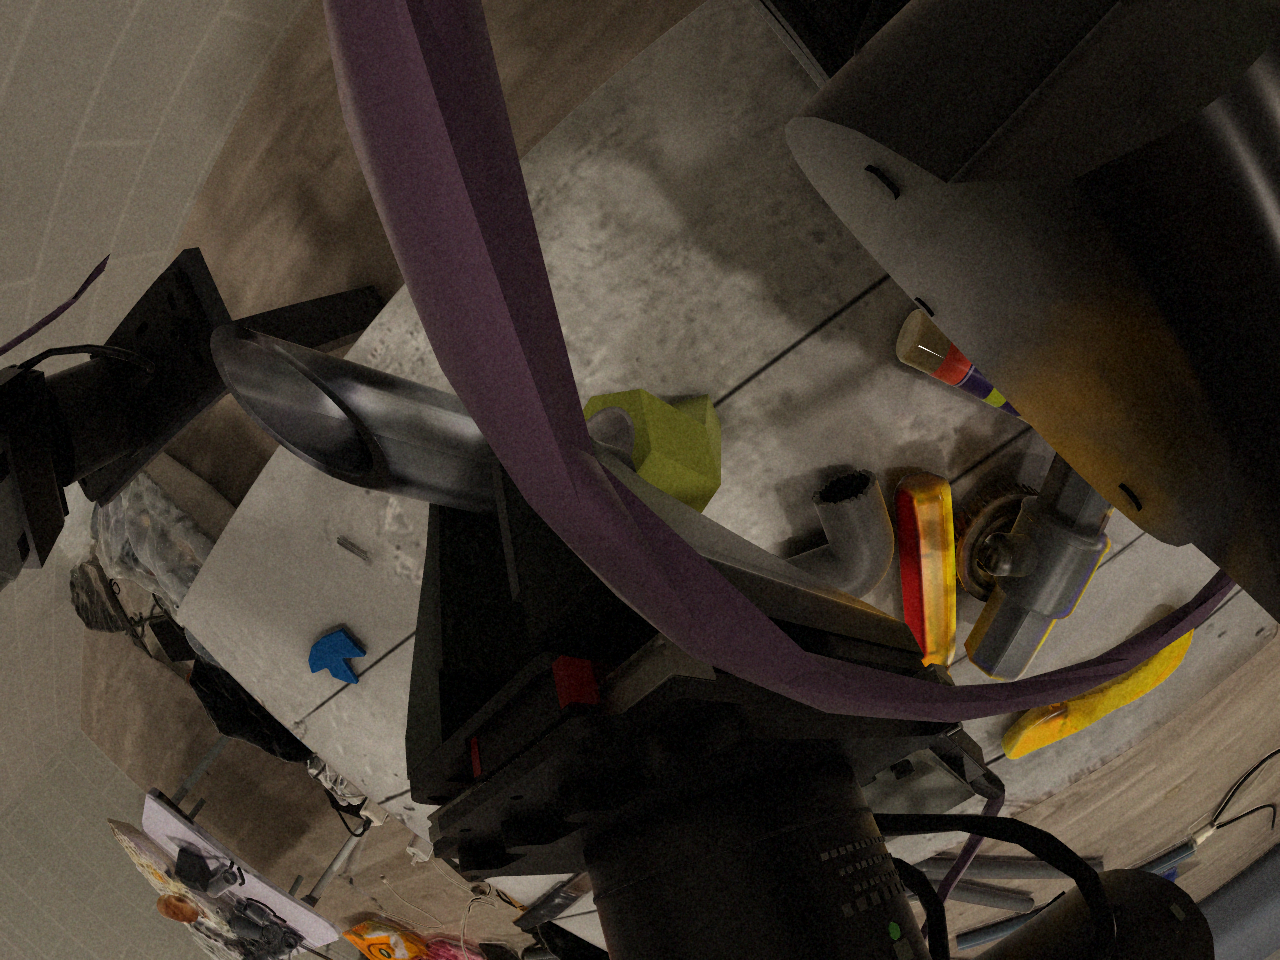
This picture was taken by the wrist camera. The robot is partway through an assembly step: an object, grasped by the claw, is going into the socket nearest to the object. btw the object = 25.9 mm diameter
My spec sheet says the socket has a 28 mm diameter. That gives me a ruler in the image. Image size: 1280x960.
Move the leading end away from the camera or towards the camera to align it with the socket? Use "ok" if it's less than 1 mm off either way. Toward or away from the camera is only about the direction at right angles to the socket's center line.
Away
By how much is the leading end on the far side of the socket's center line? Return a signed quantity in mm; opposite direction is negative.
-18
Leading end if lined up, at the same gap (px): [584, 446]
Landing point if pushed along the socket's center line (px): [620, 497]
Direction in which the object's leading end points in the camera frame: [0.71, 0.21, 0.68]
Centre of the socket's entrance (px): [598, 452]
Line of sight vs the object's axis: 50°
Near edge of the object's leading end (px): [633, 505]
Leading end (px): [605, 491]
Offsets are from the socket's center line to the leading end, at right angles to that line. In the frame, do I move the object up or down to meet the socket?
up
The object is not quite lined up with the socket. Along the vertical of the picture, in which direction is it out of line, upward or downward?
Downward
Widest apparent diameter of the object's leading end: 92 px
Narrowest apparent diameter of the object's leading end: 59 px
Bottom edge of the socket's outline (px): [580, 493]
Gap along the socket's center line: 6 mm
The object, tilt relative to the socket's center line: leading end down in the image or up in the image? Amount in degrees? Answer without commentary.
Up, 6°
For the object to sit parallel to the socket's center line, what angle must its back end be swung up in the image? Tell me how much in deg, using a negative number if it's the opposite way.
+6
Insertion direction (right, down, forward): [0.69, 0.31, 0.65]
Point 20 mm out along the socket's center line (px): [548, 429]
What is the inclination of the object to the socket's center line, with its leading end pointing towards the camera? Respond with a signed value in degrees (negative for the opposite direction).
-2
